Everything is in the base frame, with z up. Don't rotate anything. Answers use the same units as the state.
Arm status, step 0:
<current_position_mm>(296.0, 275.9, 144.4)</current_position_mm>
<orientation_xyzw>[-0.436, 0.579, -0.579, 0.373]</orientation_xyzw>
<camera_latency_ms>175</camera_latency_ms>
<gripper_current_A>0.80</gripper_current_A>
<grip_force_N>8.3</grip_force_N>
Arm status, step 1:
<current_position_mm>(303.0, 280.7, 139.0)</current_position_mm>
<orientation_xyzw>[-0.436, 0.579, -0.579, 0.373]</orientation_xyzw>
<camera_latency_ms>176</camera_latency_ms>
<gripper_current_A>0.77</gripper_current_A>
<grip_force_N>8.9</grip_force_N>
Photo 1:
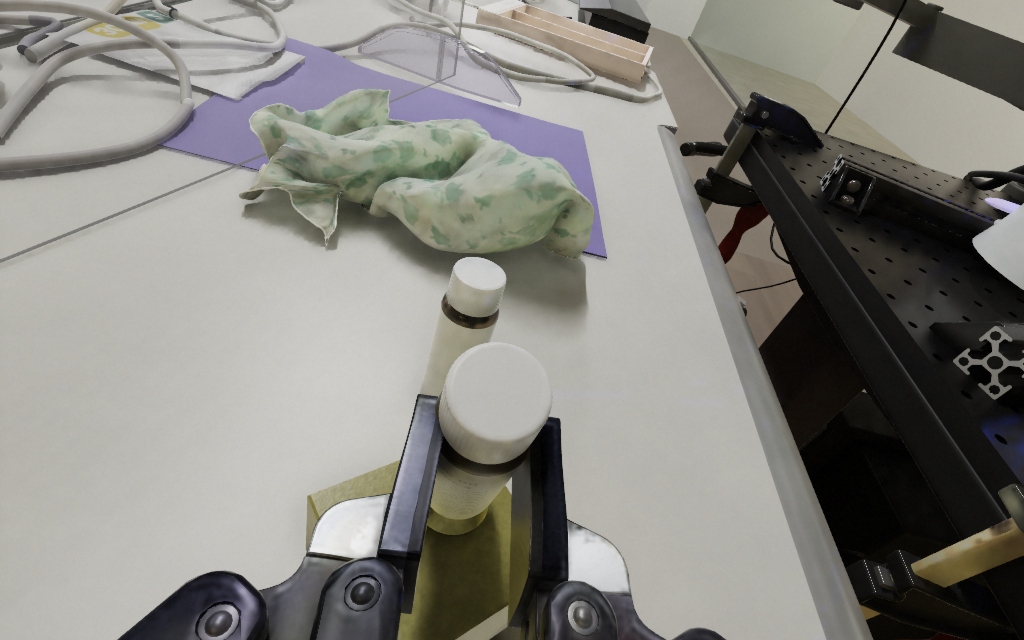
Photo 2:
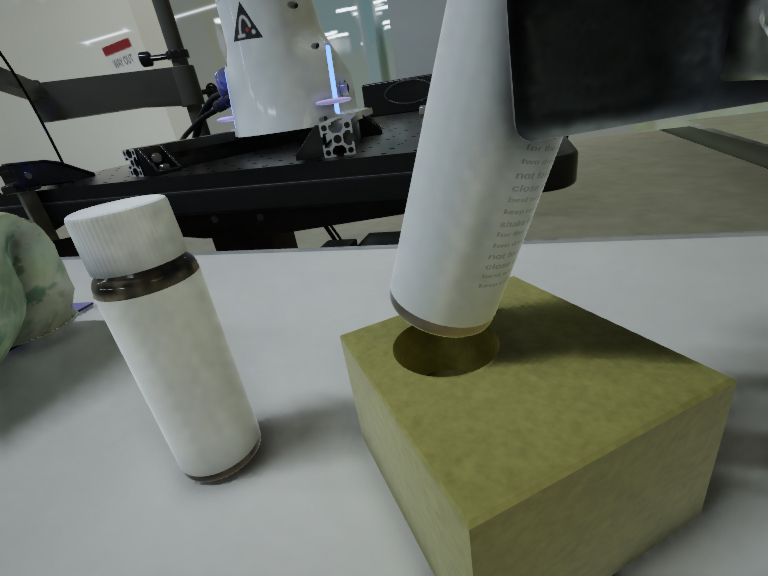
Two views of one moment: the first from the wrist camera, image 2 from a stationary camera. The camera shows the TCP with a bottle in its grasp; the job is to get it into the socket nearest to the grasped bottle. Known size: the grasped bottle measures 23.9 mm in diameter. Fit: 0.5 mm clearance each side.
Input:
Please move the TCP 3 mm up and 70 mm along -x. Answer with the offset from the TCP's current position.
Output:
(-70.0, 0.0, 3.0)
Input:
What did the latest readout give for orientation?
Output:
[-0.436, 0.579, -0.579, 0.373]
